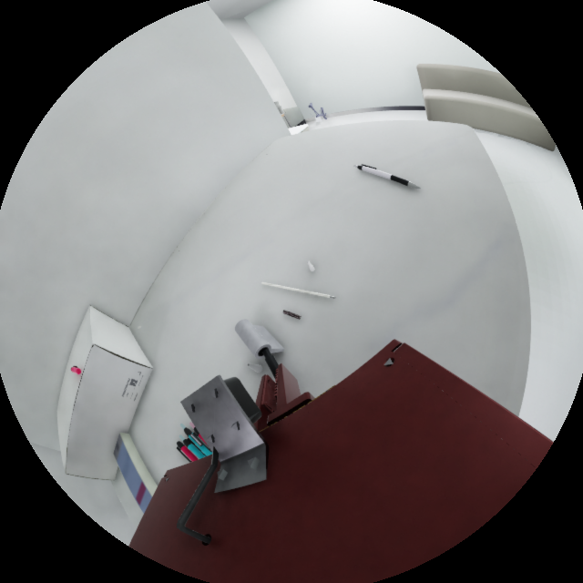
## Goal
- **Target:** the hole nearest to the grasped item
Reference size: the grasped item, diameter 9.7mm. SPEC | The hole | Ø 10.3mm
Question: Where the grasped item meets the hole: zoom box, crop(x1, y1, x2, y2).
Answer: crop(230, 310, 330, 410)
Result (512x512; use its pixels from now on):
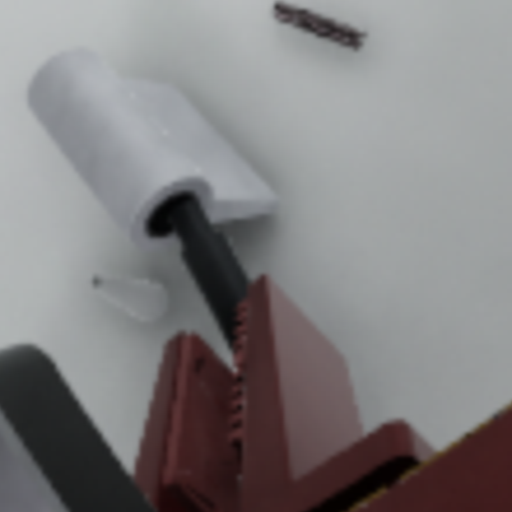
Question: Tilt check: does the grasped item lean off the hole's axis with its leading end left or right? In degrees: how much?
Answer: Right, 10°
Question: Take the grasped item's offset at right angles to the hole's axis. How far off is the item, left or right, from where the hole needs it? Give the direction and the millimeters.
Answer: 2.2 mm right
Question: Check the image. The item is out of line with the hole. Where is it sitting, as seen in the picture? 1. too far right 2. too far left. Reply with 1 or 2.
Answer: 1
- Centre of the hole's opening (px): (172, 215)
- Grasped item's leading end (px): (185, 212)
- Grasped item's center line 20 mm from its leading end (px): (229, 294)
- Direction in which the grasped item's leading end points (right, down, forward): [-0.47, -0.57, 0.67]
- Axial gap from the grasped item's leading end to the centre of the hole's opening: 1.3 mm
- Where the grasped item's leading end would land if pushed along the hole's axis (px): (181, 208)
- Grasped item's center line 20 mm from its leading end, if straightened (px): (246, 283)
